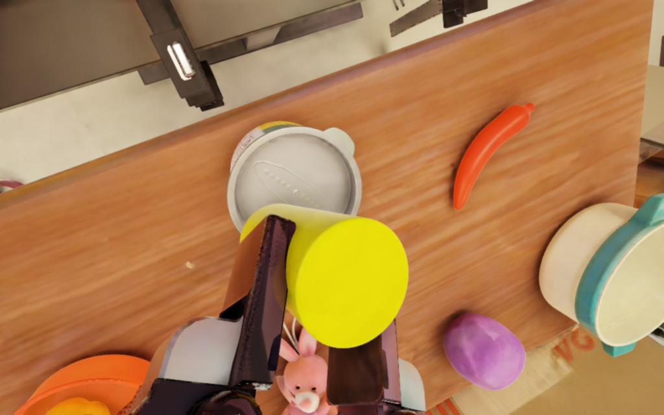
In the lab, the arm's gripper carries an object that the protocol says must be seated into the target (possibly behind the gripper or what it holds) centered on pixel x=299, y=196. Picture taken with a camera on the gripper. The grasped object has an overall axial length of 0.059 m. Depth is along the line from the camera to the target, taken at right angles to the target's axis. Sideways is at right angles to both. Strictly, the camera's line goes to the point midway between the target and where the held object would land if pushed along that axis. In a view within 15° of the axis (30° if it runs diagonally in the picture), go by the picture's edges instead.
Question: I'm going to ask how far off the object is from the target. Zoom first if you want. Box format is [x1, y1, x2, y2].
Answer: [0, 45, 370, 415]
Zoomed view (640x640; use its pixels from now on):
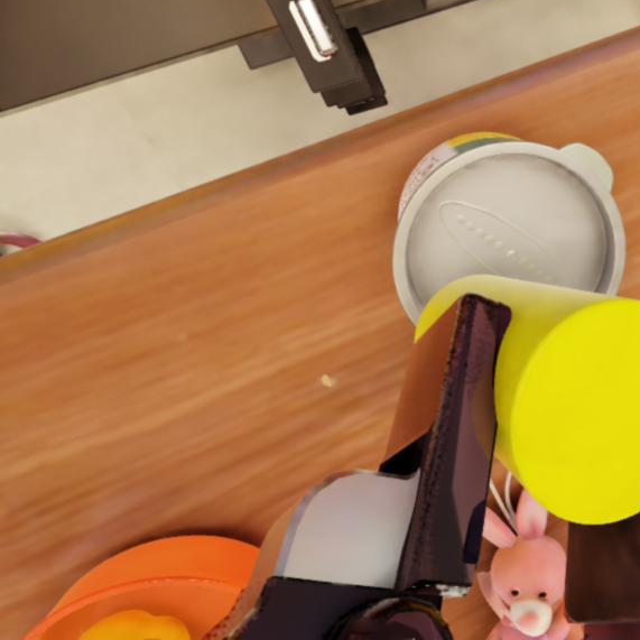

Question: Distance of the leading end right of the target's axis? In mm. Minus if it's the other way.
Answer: -17

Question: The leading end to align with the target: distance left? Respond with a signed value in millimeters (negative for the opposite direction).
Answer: -17

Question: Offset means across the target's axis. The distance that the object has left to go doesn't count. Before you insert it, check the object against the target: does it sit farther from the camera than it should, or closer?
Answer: Farther

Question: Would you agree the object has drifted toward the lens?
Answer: No

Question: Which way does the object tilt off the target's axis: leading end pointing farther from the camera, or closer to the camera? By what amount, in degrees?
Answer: farther, 8°

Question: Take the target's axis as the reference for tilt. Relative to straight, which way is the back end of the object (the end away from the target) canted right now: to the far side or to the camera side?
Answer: Camera side

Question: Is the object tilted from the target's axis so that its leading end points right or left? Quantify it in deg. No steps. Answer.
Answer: left, 15°
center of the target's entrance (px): (516, 262)
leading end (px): (480, 338)
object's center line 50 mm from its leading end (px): (583, 396)
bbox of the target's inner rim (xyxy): [406, 154, 615, 357]
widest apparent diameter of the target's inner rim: 212 px
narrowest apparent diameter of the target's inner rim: 199 px
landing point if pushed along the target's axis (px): (467, 297)
